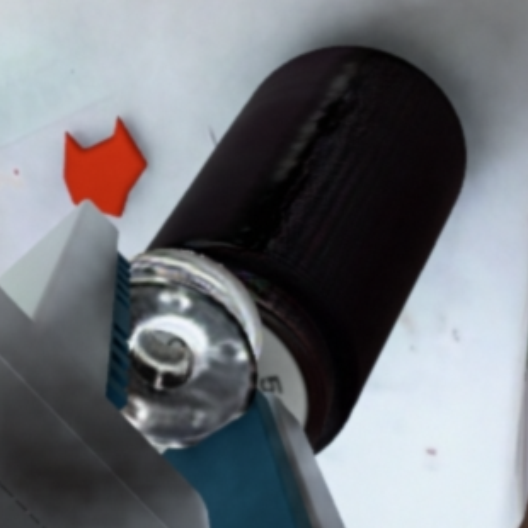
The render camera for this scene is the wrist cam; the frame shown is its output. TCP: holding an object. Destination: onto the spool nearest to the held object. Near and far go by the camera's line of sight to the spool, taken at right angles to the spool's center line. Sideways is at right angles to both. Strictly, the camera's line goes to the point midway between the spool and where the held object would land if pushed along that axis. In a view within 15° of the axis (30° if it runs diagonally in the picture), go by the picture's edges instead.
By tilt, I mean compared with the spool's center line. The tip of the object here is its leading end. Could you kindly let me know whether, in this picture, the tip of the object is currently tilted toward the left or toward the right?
The tip is tilted toward the left.
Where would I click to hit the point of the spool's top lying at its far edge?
[157, 464]
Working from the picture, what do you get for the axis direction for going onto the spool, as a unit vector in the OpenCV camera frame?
[0.41, -0.32, 0.85]
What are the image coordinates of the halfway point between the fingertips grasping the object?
[126, 374]
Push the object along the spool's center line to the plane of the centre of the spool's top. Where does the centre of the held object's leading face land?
[206, 284]
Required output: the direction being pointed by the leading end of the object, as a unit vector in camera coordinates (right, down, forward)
[0.28, -0.38, 0.88]
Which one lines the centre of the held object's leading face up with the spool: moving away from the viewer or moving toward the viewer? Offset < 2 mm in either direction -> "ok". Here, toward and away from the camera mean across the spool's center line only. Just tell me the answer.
Away
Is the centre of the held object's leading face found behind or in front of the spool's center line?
In front
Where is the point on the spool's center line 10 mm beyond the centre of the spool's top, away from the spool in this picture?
[185, 428]
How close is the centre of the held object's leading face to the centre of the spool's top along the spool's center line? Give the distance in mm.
12.3 mm
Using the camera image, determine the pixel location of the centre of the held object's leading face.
[176, 324]
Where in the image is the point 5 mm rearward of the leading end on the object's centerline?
[168, 345]
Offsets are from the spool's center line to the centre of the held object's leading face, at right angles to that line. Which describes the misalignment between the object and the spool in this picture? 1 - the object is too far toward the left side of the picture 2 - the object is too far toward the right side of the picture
1
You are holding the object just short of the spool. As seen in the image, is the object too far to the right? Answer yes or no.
No
